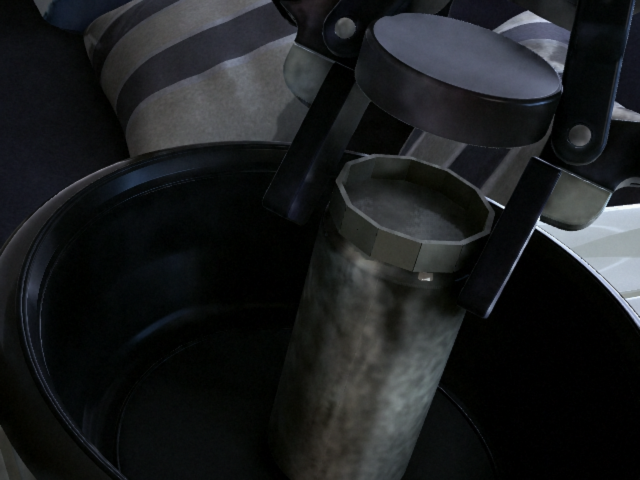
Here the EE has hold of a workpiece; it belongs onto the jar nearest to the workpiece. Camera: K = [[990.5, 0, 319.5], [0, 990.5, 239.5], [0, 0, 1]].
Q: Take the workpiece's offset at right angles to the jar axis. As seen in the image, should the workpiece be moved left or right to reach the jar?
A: Left

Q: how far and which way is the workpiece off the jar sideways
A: 0.6 mm right

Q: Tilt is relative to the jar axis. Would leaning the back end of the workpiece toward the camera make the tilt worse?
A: No

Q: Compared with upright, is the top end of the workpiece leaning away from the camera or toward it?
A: away

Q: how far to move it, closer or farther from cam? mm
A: closer, 1.5 mm
